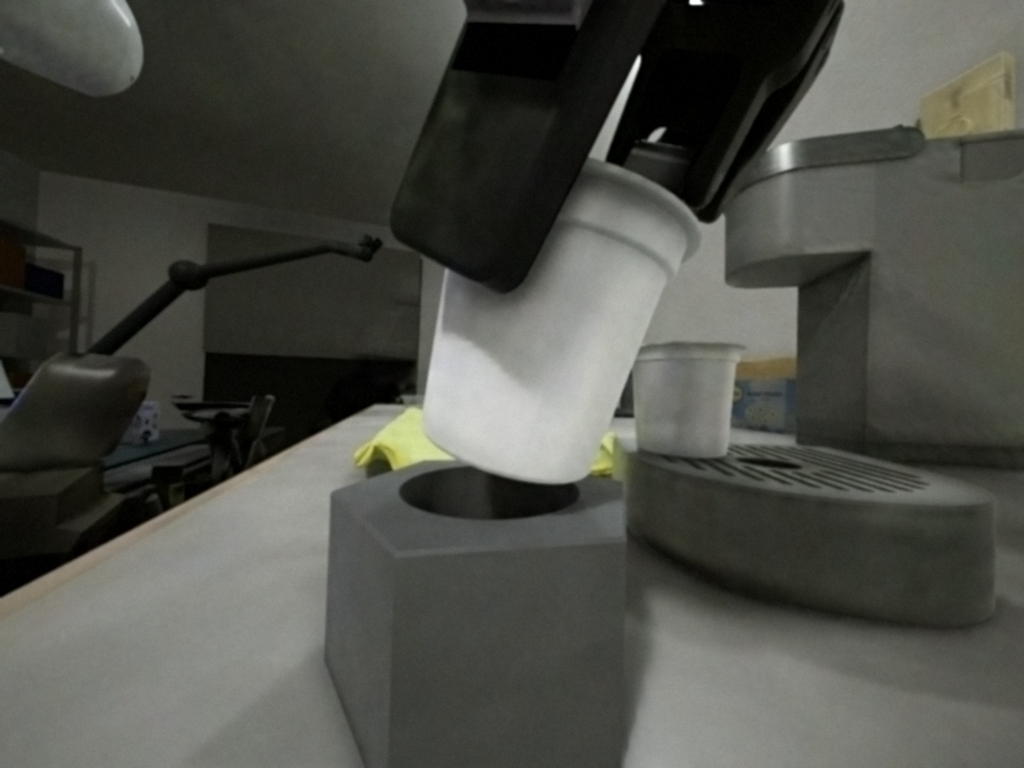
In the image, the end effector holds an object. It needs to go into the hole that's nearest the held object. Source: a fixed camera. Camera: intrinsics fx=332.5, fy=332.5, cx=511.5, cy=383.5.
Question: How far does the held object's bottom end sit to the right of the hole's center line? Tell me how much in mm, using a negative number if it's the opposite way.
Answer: 3
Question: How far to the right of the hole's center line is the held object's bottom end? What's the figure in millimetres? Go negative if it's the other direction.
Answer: 3
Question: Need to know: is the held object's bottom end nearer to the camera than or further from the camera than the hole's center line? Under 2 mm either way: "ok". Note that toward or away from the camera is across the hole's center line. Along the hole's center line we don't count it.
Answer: nearer
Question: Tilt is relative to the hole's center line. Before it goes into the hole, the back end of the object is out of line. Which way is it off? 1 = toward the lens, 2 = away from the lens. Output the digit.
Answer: 1
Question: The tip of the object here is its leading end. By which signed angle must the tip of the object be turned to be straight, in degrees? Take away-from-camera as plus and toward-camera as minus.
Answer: -9°
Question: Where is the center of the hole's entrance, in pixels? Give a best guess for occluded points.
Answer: (490, 485)
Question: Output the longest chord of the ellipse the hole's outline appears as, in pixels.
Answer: 181
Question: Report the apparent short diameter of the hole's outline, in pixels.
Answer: 54
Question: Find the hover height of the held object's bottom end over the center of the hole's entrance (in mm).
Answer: 10
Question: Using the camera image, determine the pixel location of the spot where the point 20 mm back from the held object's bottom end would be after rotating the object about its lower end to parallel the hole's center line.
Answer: (508, 349)
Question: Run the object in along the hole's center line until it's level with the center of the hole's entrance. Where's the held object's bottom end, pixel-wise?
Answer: (504, 492)
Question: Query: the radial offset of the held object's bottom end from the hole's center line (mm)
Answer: 6
